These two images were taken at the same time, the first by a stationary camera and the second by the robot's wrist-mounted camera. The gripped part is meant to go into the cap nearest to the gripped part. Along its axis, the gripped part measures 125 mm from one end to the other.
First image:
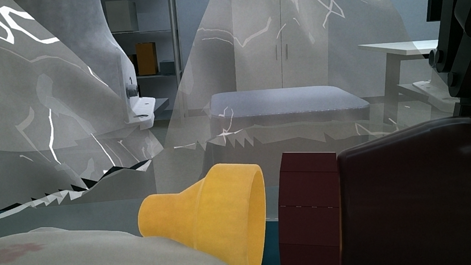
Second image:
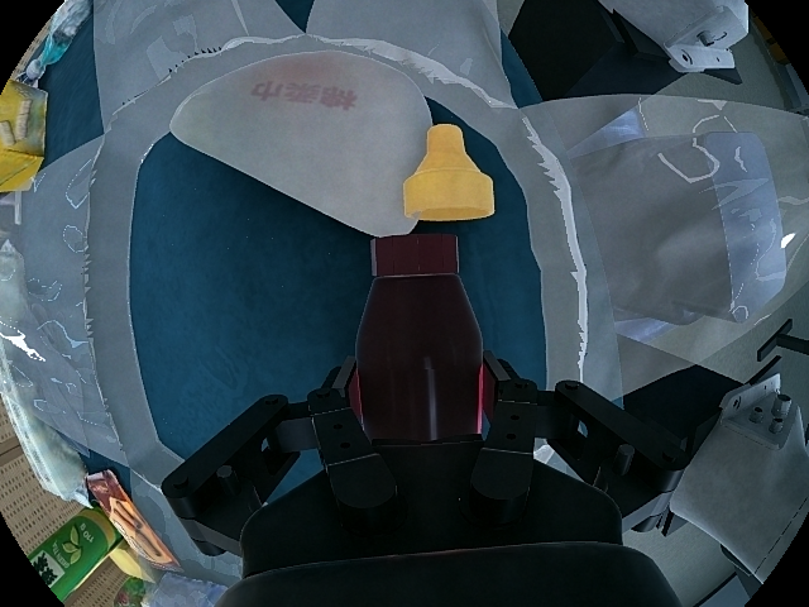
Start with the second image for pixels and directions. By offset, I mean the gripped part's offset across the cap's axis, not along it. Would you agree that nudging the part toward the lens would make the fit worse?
Yes
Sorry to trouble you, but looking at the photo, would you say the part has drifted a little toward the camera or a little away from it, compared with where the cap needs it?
toward
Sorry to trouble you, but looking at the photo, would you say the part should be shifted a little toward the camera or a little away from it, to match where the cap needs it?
away
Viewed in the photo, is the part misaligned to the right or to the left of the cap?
Left
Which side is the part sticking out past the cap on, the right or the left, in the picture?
left
